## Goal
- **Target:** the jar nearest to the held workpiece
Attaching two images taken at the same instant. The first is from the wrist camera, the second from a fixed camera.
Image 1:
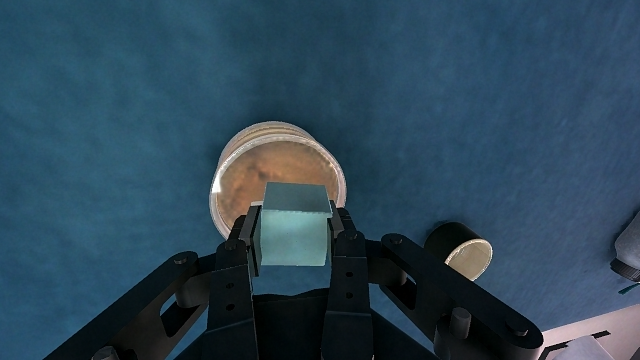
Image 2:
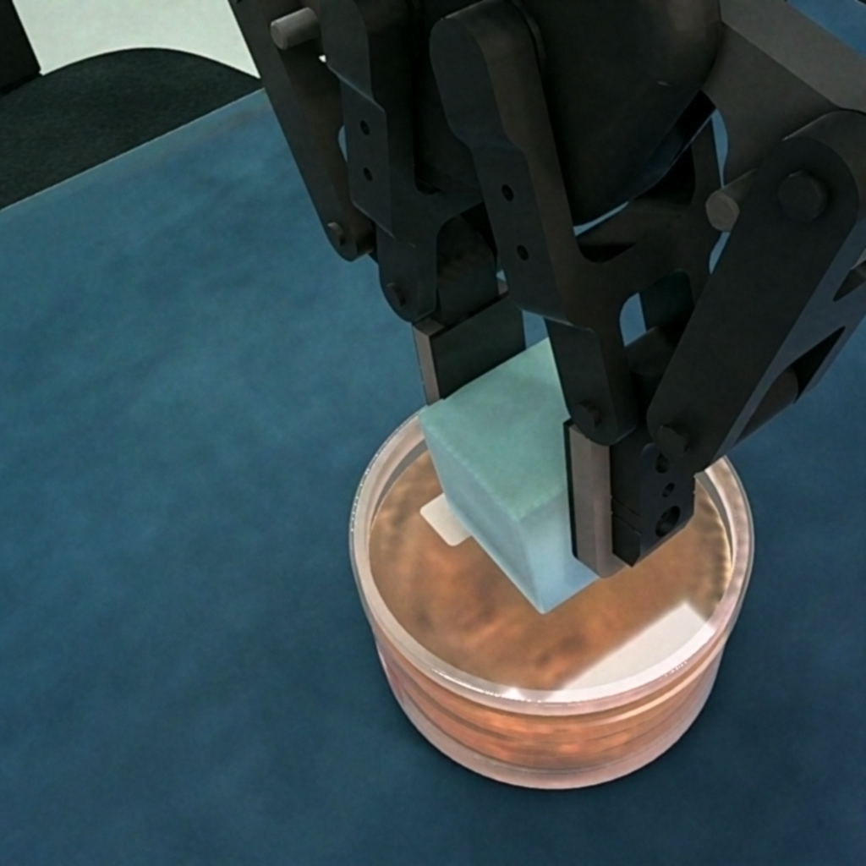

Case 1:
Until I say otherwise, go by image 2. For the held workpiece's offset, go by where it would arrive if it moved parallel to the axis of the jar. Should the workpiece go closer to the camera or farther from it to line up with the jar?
Farther

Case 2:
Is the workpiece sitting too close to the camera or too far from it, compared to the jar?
Too close

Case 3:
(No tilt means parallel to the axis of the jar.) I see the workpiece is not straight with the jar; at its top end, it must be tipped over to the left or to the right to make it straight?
It must be tipped to the right.

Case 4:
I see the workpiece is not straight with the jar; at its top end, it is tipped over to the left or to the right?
It is tipped to the left.

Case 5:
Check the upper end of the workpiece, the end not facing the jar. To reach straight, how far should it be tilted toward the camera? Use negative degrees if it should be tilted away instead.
5°

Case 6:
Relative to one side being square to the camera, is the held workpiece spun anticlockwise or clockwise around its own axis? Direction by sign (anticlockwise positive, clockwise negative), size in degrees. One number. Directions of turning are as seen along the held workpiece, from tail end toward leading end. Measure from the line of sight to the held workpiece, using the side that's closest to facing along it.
26

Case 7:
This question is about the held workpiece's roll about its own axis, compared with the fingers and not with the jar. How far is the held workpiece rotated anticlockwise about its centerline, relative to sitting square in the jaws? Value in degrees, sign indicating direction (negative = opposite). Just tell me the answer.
-8
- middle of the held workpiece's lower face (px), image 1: [294, 208]
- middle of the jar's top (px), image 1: [282, 202]
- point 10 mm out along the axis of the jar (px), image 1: [284, 210]
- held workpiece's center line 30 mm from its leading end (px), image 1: [295, 239]
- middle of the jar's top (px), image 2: [547, 516]
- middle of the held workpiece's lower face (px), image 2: [563, 515]
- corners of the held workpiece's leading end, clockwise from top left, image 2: [448, 510], [581, 426], [688, 520], [542, 618]
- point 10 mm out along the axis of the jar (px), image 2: [547, 490]
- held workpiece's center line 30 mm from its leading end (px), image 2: [541, 417]
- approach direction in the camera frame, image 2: [0.09, 0.62, 0.78]
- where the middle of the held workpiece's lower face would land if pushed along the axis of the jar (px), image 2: [563, 535]
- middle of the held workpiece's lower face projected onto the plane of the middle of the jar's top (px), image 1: [291, 202]

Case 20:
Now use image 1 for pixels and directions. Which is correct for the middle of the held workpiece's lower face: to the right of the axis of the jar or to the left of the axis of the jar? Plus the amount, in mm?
right, 5.7 mm

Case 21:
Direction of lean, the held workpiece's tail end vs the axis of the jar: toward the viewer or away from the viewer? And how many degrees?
away, 1°

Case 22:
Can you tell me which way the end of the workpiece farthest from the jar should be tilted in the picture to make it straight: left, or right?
Right
